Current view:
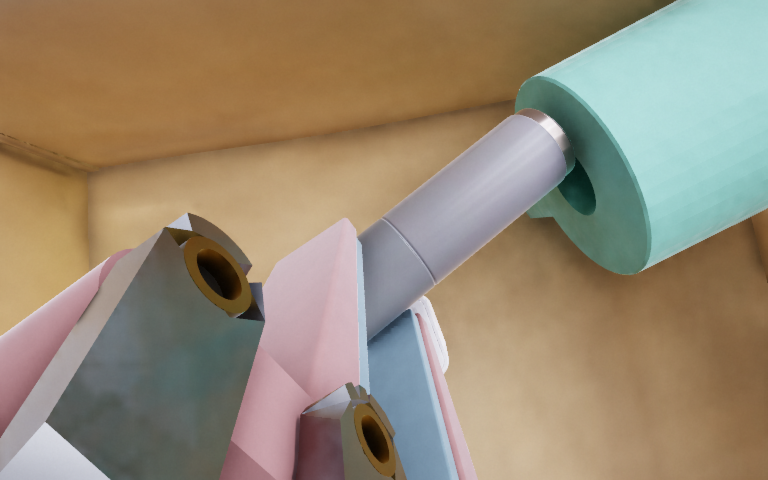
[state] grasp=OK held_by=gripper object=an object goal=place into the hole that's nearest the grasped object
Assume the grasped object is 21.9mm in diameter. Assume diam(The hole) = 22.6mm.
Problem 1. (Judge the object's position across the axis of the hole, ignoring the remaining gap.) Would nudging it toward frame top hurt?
Yes
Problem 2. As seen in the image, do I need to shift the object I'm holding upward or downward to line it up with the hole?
downward
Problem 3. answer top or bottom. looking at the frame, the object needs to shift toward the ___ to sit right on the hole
bottom
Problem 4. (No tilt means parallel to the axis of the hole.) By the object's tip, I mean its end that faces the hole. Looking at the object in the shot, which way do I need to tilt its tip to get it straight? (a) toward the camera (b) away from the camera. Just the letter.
a
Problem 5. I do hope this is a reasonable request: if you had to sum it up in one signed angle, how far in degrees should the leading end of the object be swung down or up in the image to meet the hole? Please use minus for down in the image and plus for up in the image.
-11°
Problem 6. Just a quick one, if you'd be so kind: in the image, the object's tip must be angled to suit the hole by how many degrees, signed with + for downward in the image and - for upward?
+11°
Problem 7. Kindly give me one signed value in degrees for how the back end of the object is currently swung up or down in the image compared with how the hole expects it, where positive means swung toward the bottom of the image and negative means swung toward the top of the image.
+11°
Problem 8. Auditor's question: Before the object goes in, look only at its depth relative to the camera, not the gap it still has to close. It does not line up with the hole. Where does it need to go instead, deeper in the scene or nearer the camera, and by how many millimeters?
Deeper in the scene, 8.8 mm
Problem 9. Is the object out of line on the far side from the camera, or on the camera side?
On the camera side, 8.8 mm.
